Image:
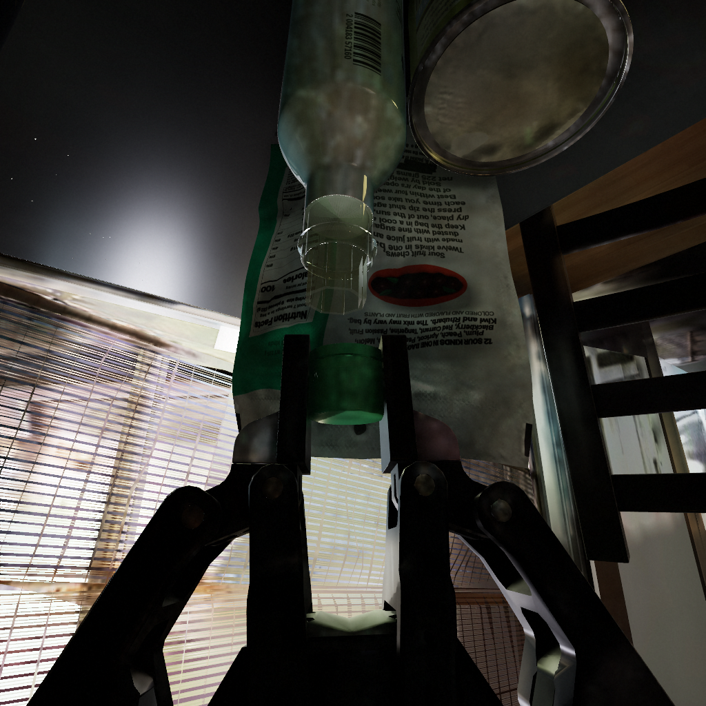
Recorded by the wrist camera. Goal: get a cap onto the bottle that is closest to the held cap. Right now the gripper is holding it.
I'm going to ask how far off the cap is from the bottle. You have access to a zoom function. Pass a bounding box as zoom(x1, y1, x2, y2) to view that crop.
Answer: zoom(200, 210, 430, 440)
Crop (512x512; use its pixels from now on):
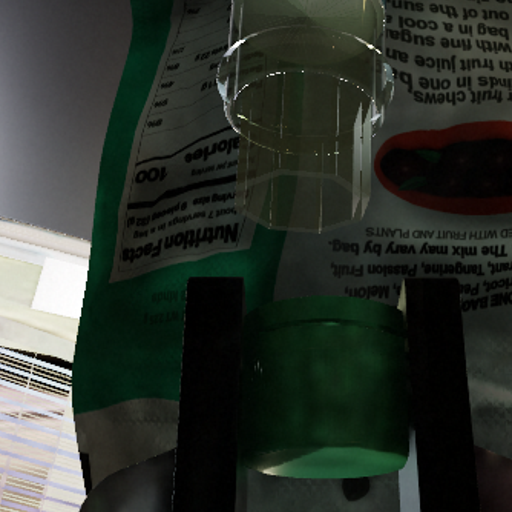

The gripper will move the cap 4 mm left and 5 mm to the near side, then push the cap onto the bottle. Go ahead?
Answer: Yes. It's already straight, so go ahead.

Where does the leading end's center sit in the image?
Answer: [326, 326]

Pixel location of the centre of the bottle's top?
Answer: [300, 203]

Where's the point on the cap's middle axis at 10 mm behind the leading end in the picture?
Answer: [326, 394]

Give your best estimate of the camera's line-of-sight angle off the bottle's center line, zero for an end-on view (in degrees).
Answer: 63°

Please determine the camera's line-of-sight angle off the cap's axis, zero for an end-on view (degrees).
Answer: 70°

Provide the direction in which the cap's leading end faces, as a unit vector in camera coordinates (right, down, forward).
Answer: [0.00, -0.94, 0.35]

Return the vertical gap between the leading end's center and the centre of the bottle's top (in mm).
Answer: 17 mm

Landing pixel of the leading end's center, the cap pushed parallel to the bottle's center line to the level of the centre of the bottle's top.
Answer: [330, 220]

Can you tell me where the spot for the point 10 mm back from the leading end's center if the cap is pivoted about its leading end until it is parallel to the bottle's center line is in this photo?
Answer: [324, 394]
